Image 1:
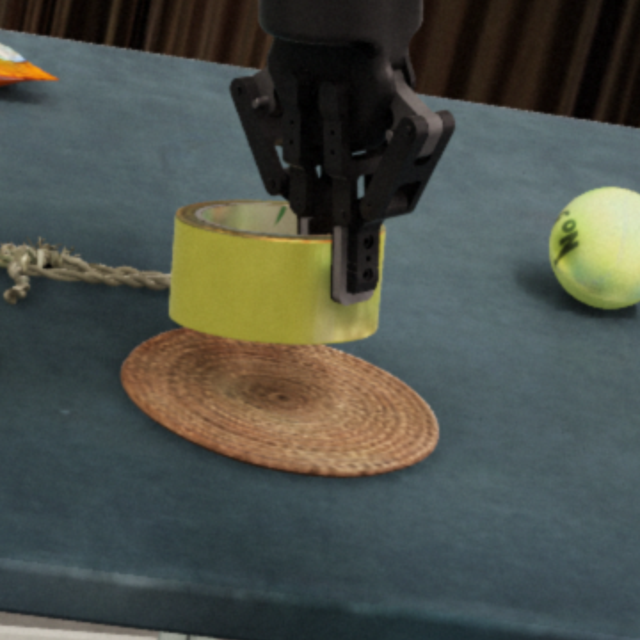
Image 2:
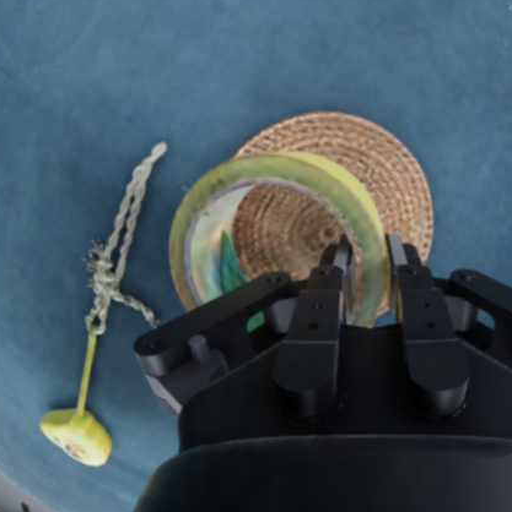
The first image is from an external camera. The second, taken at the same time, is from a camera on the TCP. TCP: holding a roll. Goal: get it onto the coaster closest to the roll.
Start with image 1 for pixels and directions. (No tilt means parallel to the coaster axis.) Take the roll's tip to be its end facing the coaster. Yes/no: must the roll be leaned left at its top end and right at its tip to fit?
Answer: no

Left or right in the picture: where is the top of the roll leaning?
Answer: Left

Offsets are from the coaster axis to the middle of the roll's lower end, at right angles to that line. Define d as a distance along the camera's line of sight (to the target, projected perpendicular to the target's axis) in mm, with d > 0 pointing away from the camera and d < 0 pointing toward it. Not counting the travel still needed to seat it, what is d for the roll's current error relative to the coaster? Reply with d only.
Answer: 16.5

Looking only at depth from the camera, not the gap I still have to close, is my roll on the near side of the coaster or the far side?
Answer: It's on the far side.

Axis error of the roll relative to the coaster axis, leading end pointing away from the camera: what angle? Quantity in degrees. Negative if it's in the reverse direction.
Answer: -9.8

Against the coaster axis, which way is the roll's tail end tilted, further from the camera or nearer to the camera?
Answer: Further
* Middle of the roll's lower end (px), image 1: (272, 321)
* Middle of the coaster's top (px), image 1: (280, 394)
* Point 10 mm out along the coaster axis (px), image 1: (284, 376)
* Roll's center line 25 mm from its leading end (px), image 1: (276, 270)
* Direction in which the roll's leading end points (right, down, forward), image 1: [-0.06, 0.97, 0.22]
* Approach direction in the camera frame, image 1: [-0.19, 0.90, 0.40]
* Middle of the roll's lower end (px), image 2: (293, 241)
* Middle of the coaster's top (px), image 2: (323, 231)
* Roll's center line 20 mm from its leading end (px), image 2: (284, 252)
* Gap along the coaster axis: 29.6 mm
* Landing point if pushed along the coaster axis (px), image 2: (293, 228)
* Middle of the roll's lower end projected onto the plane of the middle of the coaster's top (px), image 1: (260, 376)

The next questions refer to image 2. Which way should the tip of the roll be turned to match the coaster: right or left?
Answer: Left
